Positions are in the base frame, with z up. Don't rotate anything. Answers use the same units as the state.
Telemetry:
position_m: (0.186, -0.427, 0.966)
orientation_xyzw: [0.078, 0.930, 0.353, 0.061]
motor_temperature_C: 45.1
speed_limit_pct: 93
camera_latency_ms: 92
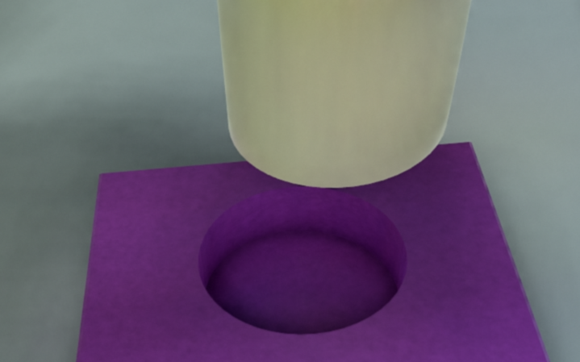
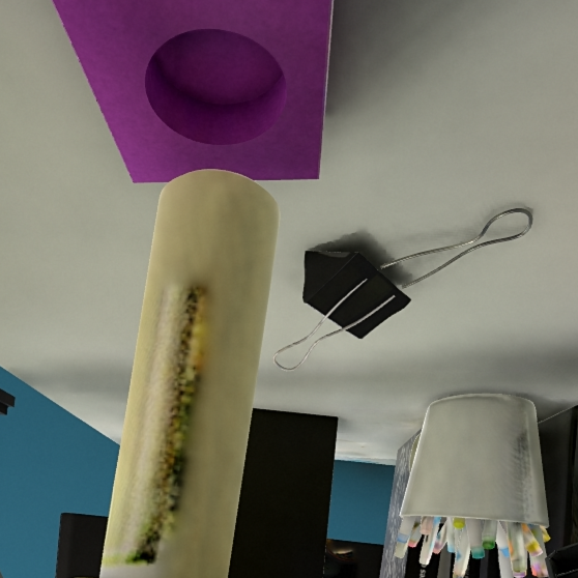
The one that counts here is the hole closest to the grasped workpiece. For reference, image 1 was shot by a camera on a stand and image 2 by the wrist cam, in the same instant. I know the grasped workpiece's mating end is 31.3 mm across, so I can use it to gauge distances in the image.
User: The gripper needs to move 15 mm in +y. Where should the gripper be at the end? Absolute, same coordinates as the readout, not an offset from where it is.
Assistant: (0.186, -0.412, 0.966)
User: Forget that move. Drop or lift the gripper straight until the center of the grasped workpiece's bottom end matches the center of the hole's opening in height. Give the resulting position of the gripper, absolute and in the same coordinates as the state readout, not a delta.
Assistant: (0.186, -0.427, 0.942)
